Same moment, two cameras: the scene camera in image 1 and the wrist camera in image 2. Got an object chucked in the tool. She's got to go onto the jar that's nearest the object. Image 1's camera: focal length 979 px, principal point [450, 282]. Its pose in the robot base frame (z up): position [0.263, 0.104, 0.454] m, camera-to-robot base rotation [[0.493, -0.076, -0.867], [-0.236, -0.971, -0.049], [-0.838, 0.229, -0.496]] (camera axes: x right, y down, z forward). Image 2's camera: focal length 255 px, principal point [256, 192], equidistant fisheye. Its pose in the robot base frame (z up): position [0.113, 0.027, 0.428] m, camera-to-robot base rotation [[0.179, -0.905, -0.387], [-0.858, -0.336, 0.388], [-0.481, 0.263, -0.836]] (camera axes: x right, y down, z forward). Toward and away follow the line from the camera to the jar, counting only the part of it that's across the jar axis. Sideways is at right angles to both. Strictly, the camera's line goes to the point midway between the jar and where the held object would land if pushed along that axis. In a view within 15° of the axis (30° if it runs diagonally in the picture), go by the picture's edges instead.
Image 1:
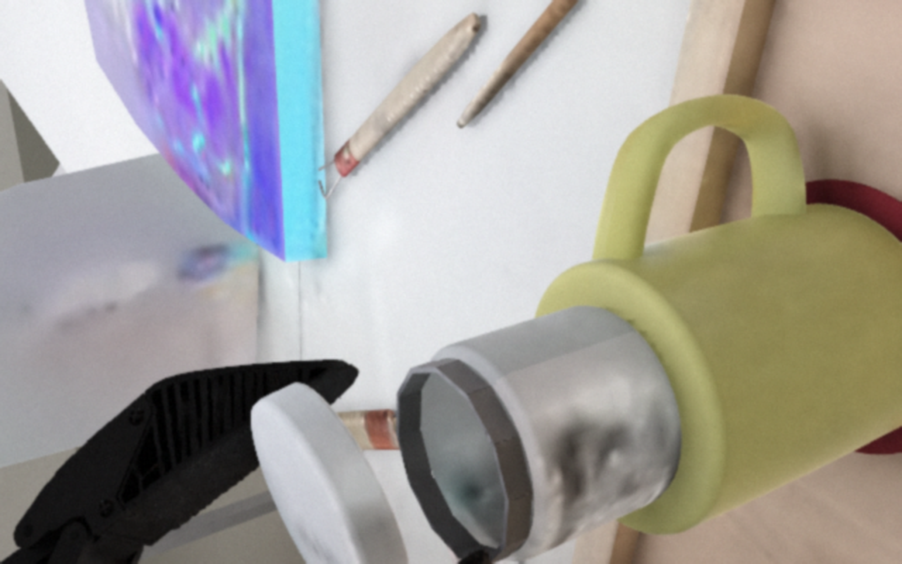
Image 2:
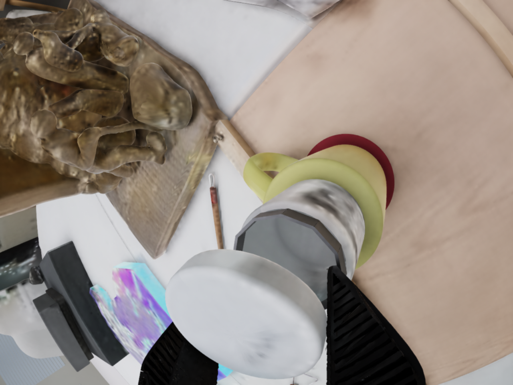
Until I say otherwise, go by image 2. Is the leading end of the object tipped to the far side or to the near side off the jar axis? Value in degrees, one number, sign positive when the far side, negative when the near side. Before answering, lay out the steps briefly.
If it were straight, the object would be seen about 53° from end-on
It's seen about 54° from end-on
Its back end leans 54 - 53 = 1° to the far side, so its leading end points to the near side
=> -1
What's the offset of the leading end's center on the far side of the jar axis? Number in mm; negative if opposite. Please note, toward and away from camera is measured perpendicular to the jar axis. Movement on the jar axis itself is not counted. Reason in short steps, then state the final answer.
Image 2: leading end at [247, 315], jar at [283, 271]
Image 1: leading end at [344, 492], jar at [447, 465]
Let g be the gap along the axis, d the offset away from image 2's camera, and s the offset to the right in image 2
s ≈ 0.0 mm
In image 2 it looks 21.3 mm out along the axis: 0.65 g + 0.76 d = 21.3
In image 1 it looks 25.9 mm out along the axis: 0.9 g + 0.38 d + 0.22 s = 25.9
Solving: g = 26.5 mm, d = 5.3 mm
=> +5.3
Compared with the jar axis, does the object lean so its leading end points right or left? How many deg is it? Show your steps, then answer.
Leading end at [247, 315]
10 mm back along its center line: [236, 335]
If it were straight, that would be at [232, 332]
The difference has a component of 4.7 px right
At about 2.88 px/mm, that's 4.7 / 2.88 = 1.6 mm
Its back end leans asin(1.6 / 10) = 9° that way, so its leading end points left
=> Left, 9°
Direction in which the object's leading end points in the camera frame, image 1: [0.82, -0.38, 0.44]
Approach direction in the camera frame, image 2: [0.48, -0.26, 0.84]
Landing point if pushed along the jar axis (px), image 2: [277, 278]
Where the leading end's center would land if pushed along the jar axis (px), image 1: [436, 458]
